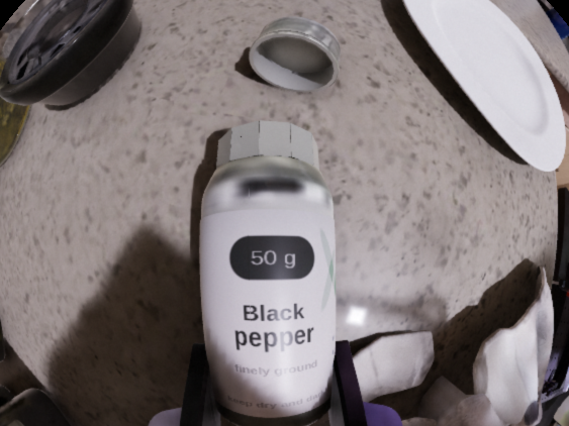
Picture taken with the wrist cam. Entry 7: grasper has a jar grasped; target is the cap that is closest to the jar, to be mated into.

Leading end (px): (267, 148)
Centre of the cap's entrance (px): (292, 65)
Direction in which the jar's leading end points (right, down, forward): [-0.02, -0.99, 0.13]
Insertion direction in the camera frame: [0.23, -0.97, 0.05]
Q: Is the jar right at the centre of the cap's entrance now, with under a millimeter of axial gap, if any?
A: No
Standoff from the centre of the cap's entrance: 47 mm
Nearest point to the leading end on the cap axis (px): (265, 152)
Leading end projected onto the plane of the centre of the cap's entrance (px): (295, 59)
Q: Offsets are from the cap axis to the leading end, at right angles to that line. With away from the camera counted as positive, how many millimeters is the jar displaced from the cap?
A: -5 mm
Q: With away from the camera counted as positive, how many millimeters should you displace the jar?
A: 5 mm
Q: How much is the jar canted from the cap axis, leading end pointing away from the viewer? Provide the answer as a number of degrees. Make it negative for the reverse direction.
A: 7
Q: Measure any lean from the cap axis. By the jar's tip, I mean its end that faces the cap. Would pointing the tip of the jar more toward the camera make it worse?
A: No
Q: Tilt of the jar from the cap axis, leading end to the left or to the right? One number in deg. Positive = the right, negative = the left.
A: -14
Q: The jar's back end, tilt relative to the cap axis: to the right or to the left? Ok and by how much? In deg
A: 14° right
